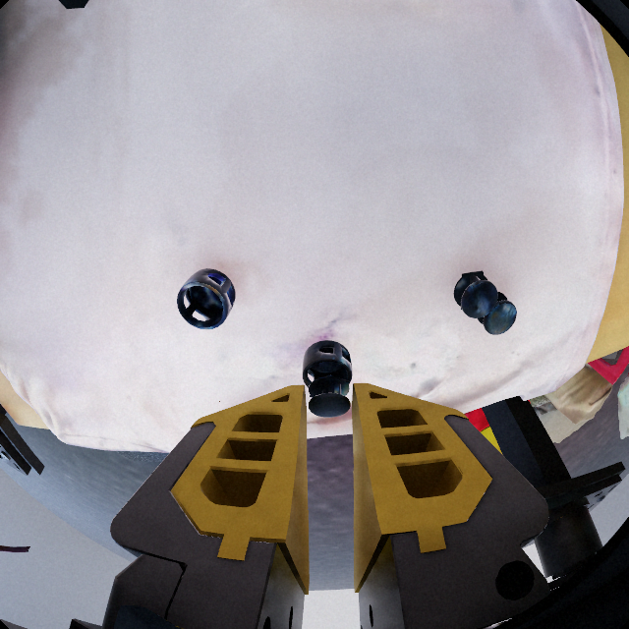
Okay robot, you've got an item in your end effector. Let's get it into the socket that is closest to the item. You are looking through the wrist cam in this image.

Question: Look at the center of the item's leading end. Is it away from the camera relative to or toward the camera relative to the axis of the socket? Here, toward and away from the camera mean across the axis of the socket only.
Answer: away
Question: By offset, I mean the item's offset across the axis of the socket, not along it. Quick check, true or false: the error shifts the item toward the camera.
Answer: False
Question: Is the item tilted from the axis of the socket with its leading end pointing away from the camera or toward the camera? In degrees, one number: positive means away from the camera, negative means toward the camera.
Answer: -12
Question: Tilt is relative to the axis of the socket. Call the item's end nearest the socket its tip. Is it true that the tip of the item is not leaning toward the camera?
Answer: No
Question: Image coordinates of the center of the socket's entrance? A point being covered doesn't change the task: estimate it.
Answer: [327, 378]
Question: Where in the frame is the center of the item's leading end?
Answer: [328, 387]
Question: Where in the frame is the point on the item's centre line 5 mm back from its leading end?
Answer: [329, 400]
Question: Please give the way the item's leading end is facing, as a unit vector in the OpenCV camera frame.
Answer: [0.01, -0.67, 0.74]
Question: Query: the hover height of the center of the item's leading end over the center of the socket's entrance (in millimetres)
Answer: 2 mm
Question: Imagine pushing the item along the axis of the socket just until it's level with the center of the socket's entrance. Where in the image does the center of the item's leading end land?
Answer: [328, 383]
